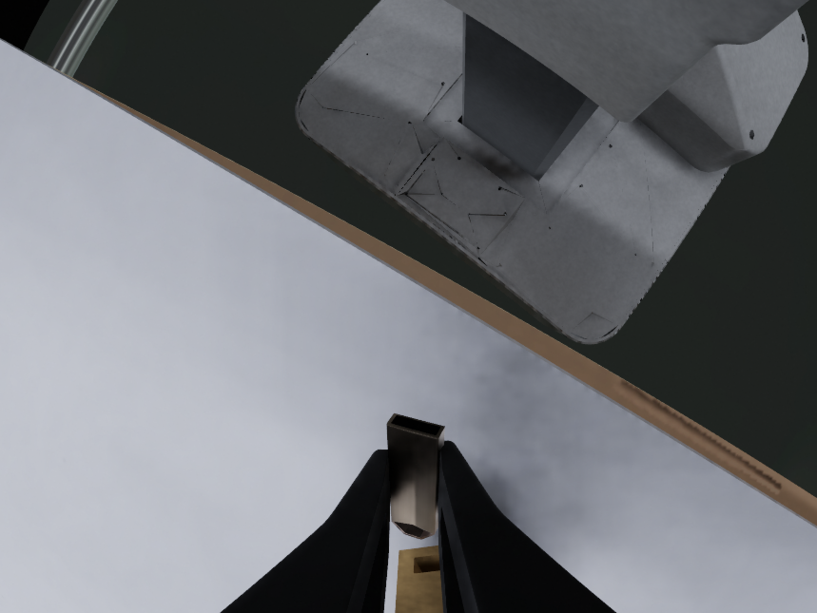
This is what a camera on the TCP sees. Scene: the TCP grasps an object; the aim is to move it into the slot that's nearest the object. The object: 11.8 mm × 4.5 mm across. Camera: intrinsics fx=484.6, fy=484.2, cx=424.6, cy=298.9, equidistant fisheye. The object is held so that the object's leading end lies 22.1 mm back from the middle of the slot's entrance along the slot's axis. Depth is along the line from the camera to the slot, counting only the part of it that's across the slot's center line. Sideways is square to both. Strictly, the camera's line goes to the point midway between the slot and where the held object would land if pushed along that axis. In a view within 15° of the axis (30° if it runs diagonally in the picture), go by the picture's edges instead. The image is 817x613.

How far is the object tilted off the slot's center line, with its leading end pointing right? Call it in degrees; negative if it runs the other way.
-15
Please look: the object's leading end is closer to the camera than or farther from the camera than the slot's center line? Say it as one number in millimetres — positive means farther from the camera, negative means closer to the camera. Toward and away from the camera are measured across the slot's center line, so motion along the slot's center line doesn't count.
-3.4
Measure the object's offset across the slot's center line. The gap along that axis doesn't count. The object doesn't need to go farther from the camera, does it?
Yes, it does.
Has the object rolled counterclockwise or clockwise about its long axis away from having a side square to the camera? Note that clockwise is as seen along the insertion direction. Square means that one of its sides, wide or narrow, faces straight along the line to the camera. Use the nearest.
Clockwise
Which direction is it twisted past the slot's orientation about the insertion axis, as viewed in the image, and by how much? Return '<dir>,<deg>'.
clockwise,20
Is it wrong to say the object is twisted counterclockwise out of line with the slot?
Yes
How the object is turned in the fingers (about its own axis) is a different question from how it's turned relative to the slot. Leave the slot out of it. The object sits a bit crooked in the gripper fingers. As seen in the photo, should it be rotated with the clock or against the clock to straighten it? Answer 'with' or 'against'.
against
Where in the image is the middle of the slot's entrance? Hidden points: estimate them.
(435, 562)
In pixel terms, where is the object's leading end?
(415, 531)
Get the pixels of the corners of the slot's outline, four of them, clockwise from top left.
(414, 557), (457, 551), (457, 568), (413, 573)
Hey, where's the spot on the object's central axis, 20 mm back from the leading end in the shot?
(415, 480)
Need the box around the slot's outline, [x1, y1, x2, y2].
[413, 551, 457, 573]
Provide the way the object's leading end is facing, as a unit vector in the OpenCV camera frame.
[-0.01, 0.90, 0.44]
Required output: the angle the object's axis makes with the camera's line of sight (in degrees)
37
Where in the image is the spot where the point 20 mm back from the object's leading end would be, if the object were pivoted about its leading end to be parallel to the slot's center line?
(392, 482)
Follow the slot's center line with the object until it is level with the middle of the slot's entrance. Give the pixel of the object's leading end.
(436, 572)
